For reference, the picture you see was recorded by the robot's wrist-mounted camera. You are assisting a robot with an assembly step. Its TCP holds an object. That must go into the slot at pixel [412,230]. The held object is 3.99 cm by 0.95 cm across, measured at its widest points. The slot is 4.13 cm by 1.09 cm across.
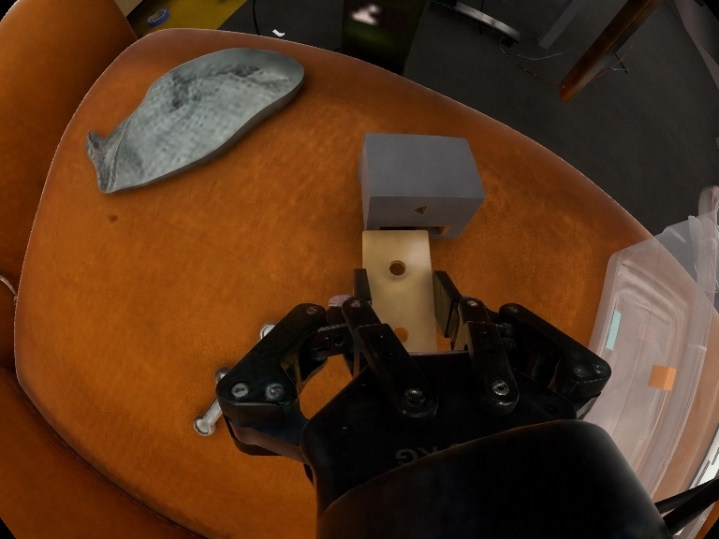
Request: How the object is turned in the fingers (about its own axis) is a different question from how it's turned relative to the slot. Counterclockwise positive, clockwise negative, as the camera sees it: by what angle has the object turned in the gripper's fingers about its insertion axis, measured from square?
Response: 5.6°
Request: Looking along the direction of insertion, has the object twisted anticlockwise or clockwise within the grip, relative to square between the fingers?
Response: anticlockwise
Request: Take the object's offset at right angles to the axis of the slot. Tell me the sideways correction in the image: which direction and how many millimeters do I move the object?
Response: Right, 10.8 mm
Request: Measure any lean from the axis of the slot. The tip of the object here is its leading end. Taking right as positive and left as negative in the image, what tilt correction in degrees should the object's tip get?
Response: -3.2°
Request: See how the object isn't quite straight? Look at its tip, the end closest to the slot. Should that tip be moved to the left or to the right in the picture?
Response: Left
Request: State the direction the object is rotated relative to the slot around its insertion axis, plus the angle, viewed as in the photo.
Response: counterclockwise, 5.1°
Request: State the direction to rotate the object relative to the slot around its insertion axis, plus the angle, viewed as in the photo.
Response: clockwise, 5.1°
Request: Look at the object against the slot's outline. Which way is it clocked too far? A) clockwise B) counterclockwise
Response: B
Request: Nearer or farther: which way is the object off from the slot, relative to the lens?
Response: Nearer
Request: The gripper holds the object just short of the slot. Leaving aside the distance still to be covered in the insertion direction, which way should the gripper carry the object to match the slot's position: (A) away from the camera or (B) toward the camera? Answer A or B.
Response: A
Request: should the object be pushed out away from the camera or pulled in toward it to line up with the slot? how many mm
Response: pushed out away from the camera, 2.3 mm
